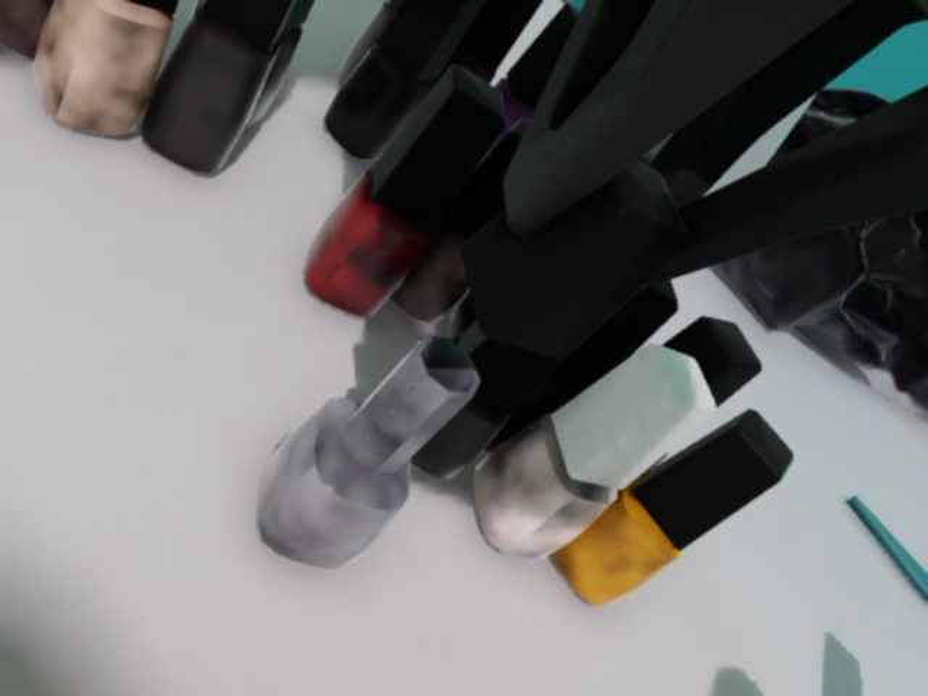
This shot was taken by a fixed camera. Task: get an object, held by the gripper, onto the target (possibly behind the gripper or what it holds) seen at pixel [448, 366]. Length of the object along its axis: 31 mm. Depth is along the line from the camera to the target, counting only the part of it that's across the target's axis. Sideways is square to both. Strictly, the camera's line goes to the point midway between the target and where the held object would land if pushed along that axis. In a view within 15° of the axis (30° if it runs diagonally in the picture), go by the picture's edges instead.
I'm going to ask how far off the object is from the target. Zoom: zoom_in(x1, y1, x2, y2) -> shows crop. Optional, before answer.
zoom_in(320, 100, 680, 460)
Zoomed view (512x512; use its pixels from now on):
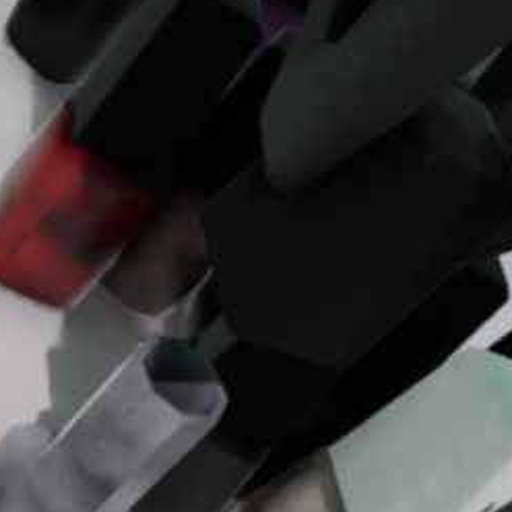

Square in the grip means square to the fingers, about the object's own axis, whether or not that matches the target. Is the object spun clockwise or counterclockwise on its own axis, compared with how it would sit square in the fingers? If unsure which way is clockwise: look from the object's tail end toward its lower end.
counterclockwise

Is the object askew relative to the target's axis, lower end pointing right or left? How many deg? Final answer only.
left, 4°

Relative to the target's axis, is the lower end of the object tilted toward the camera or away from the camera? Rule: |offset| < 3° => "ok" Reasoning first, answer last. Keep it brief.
Lower end at (272, 288)
30 mm back along its center line: (455, 131)
If it were straight, that would be at (441, 114)
The difference has a component of 2.1 px toward the camera
At about 3.09 px/mm, that's 2.1 / 3.09 = 0.7 mm
Its tail end leans asin(0.7 / 30) = 1° that way, so its lower end points away from the camera
Answer: ok

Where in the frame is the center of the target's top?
(181, 379)

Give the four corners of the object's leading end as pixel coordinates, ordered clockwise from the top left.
(196, 204), (311, 249), (348, 372), (227, 335)

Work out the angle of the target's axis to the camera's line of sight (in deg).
53°

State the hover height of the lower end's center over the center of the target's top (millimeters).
20.0 mm

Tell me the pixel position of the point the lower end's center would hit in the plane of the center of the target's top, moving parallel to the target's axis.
(182, 382)
